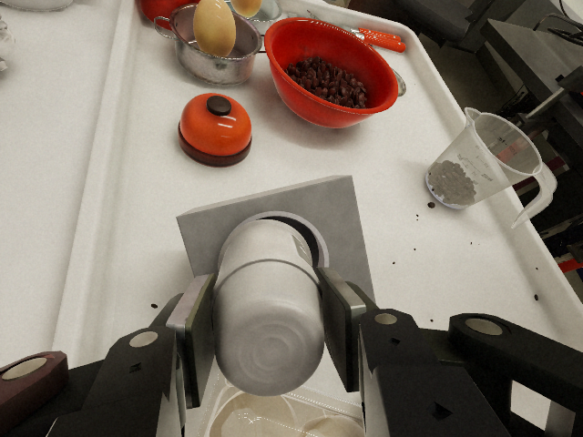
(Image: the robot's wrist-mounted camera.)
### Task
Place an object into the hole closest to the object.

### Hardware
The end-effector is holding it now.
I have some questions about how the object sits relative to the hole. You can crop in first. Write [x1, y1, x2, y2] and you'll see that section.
[160, 190, 370, 400]
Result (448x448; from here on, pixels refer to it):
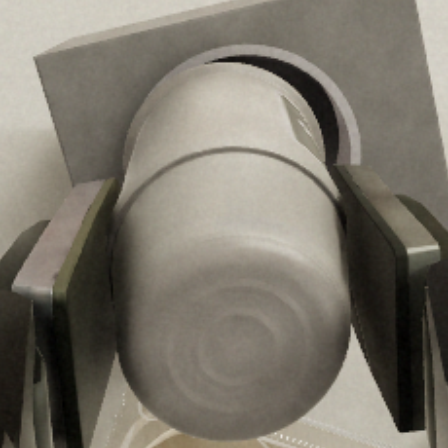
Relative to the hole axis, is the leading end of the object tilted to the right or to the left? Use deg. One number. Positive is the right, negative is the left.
0
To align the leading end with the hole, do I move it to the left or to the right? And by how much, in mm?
Right, 4.8 mm
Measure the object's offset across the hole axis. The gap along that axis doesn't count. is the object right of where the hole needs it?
no
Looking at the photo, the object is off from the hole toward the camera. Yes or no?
Yes
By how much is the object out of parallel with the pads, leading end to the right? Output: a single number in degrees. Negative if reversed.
0
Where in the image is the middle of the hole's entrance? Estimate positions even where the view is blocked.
(246, 160)
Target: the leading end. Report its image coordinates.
(225, 158)
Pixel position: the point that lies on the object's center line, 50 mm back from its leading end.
(231, 262)
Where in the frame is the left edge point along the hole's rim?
(138, 176)
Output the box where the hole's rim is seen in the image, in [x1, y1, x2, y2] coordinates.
[138, 55, 351, 260]
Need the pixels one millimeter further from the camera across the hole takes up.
4.0
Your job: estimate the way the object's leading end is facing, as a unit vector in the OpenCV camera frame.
[-0.11, -0.16, 0.98]
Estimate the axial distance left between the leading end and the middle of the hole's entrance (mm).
0.9 mm
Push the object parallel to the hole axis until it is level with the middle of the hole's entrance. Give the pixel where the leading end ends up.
(225, 157)
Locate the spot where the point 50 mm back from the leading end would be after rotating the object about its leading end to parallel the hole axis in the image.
(233, 260)
